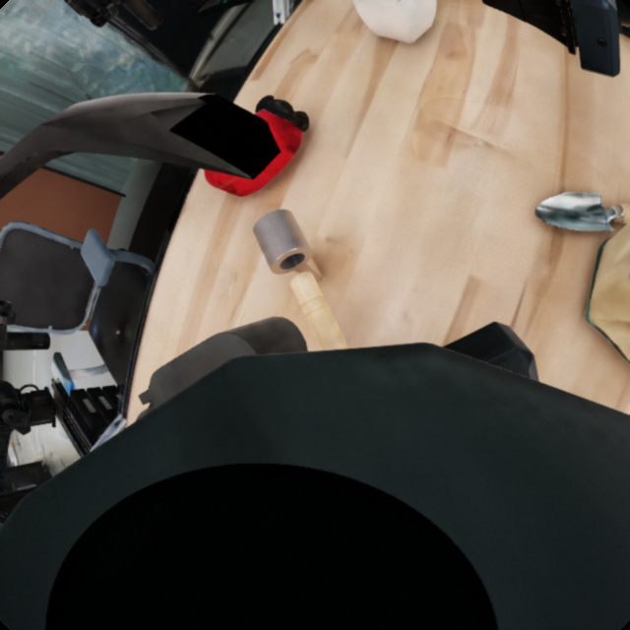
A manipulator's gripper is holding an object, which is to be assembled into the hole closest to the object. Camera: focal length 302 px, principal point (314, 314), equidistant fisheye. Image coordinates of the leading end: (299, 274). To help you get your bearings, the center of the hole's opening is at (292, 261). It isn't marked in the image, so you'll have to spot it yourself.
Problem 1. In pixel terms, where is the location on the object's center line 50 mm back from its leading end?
(332, 341)

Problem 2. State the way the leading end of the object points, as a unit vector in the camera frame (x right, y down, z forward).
[-0.45, -0.89, 0.04]

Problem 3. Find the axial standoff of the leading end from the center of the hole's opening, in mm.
5.2 mm

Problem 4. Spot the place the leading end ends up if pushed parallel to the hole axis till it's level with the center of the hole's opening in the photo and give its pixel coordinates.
(295, 268)

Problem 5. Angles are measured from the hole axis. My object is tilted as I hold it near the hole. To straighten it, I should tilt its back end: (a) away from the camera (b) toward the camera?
b

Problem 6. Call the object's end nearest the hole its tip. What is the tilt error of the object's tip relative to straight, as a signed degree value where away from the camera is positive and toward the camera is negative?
-11°

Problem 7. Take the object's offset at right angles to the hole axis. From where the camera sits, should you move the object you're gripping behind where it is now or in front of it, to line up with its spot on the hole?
In front

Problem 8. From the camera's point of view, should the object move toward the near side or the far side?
Toward the near side.
